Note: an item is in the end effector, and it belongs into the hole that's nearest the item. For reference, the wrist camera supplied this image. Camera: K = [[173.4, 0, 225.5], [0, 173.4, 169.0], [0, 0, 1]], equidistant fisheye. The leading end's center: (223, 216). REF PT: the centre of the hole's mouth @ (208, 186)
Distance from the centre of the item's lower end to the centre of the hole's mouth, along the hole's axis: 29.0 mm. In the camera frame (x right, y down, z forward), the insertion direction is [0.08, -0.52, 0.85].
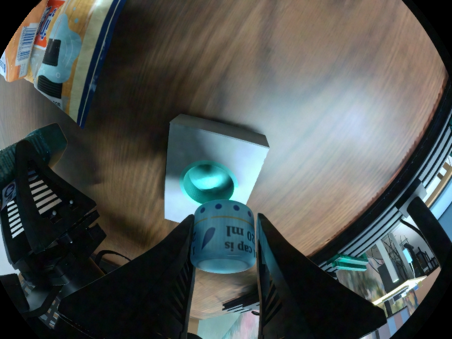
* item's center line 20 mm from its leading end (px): (223, 248)
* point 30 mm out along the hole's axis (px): (200, 217)
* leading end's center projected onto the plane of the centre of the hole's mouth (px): (227, 186)

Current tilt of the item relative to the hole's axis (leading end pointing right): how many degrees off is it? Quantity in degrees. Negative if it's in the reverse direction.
-5.5

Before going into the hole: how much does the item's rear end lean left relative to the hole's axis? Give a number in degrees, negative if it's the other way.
-5.5

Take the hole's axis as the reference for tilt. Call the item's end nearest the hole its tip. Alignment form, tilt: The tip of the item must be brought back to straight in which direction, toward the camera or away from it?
The tip must be brought back 8.0° away from the camera.

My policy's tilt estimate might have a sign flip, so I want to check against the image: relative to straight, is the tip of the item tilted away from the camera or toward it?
The tip is tilted toward the camera.

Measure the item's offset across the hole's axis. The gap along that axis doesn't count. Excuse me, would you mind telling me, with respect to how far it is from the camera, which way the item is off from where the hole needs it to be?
Too near the camera

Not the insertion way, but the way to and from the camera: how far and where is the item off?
3.7 mm too close to the camera
